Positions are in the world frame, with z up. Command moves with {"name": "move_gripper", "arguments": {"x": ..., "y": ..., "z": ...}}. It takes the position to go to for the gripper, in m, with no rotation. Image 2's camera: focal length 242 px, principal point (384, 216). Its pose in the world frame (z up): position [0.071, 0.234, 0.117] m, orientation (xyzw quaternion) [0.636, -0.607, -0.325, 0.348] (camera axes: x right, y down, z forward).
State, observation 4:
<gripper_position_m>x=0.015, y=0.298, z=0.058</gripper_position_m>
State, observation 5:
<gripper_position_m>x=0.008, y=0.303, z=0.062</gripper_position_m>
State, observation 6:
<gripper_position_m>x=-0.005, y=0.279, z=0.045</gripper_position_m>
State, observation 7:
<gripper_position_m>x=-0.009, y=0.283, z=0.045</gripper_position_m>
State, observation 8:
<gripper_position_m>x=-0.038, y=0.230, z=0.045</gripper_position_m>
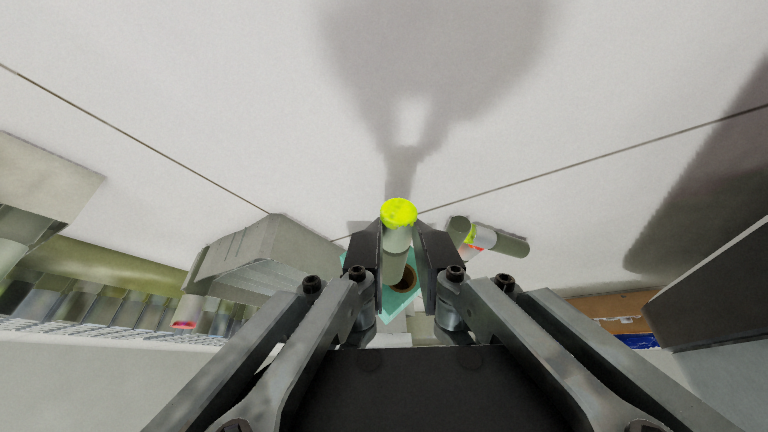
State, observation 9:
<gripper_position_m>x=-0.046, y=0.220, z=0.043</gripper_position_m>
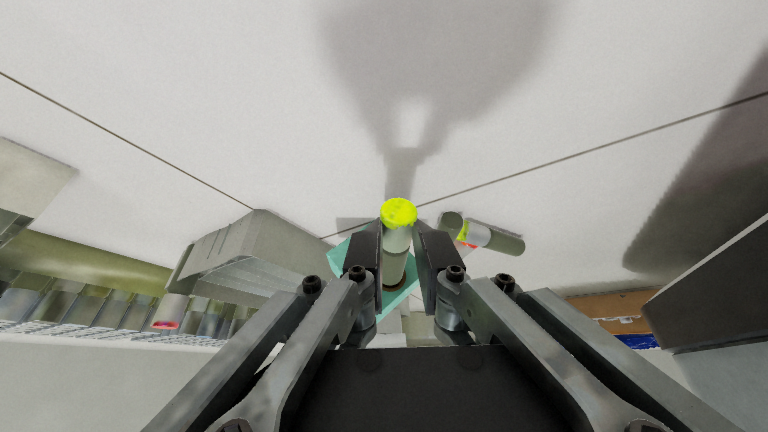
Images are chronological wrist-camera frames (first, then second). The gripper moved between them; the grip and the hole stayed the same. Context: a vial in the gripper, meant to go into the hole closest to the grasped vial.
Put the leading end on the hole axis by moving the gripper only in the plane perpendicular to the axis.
{"name": "move_gripper", "arguments": {"x": -0.046, "y": 0.220, "z": 0.043}}
